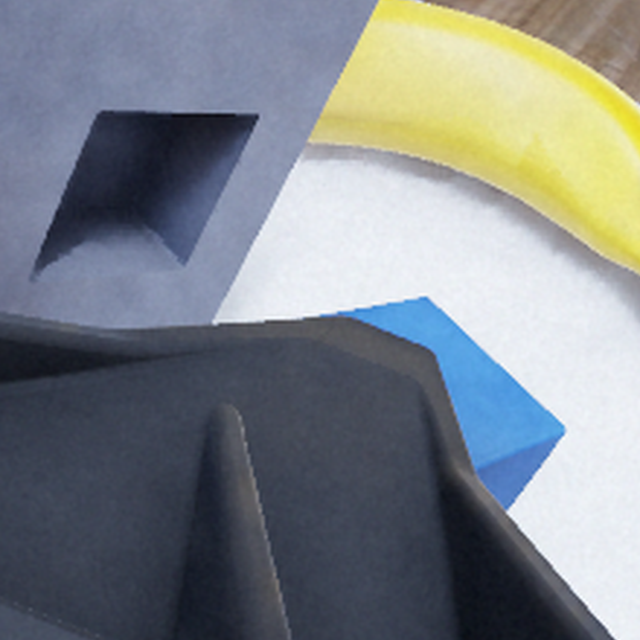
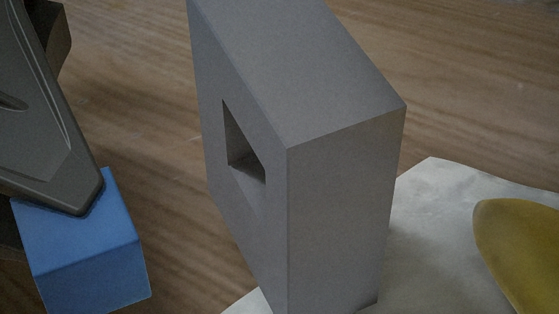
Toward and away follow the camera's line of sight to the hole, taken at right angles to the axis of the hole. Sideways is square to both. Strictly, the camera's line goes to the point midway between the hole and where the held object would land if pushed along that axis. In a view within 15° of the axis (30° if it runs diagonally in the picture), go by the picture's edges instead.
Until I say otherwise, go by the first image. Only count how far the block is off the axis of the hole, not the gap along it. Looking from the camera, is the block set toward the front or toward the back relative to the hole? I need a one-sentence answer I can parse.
It is set toward the back.
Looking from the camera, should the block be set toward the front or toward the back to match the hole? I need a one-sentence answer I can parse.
It should be set toward the front.
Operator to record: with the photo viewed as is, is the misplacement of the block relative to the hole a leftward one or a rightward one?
Rightward
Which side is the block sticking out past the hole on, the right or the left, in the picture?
right
